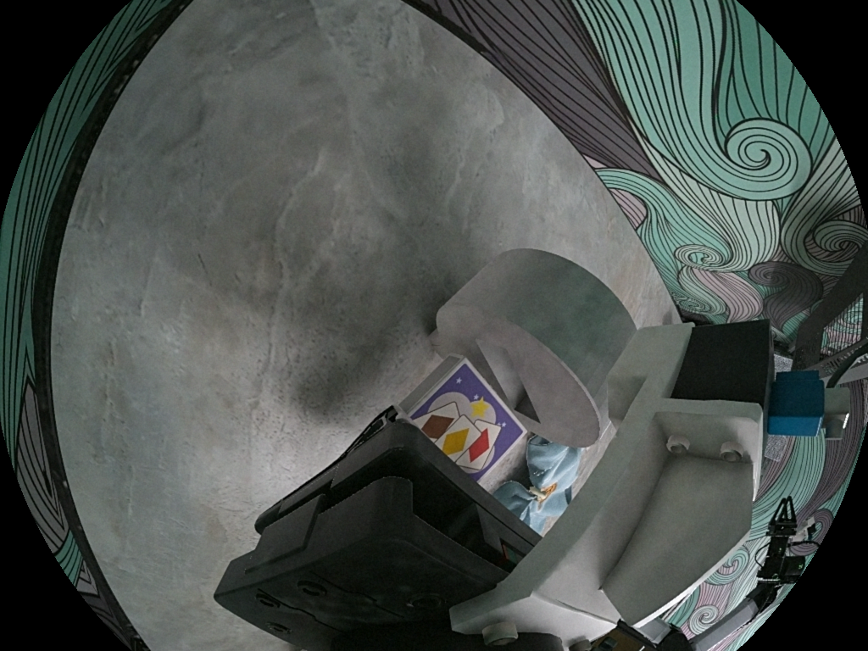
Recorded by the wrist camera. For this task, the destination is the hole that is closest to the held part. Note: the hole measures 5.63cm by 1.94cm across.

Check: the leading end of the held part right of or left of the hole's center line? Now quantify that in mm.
4.8 mm left

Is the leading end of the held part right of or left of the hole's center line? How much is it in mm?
4.8 mm left

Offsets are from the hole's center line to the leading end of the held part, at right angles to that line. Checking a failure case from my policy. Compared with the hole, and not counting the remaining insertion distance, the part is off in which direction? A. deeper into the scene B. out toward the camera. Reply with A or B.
A

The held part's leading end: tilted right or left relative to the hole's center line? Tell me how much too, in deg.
2 deg right

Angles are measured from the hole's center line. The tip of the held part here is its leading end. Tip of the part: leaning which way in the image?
Right

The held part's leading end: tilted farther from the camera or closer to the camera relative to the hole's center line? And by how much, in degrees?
4 deg closer

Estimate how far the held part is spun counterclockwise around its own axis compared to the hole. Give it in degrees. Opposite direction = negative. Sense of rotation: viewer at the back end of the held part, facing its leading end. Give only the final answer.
19

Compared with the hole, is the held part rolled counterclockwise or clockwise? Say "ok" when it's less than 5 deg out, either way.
counterclockwise

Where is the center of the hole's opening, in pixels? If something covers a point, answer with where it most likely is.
(511, 384)

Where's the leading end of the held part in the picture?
(491, 392)

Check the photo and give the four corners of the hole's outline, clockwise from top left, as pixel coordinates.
(473, 337), (506, 348), (541, 424), (513, 409)

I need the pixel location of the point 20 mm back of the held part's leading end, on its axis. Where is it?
(463, 421)

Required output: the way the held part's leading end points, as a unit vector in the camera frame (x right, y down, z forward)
[0.71, -0.67, 0.23]

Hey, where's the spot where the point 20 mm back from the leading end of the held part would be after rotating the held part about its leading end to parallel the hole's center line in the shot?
(465, 421)

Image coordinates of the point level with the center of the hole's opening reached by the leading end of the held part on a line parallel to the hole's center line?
(497, 385)
